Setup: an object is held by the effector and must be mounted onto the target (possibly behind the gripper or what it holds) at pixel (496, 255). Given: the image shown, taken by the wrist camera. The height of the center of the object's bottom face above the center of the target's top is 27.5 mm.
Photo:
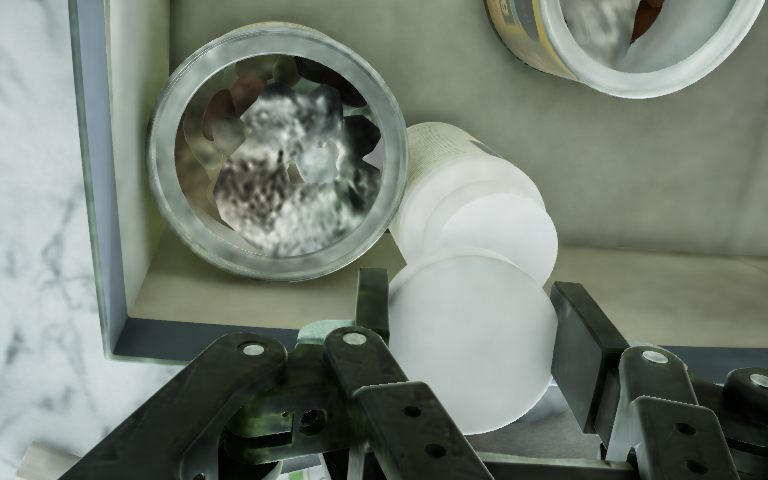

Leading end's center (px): [459, 329]
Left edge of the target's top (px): [431, 259]
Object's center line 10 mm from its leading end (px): [465, 341]
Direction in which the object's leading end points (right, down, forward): [-0.04, -0.15, 0.99]
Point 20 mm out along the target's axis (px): [519, 281]
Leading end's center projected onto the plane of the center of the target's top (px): [435, 288]
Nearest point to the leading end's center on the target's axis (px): [529, 292]
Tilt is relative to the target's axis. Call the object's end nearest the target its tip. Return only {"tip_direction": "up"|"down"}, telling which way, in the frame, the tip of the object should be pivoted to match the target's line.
{"tip_direction": "up"}
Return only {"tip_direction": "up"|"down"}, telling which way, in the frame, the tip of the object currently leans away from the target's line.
{"tip_direction": "down"}
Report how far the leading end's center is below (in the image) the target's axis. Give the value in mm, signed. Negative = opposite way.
9.7
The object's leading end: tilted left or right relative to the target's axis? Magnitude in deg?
7 degrees right
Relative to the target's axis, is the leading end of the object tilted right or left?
Right
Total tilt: 14 degrees
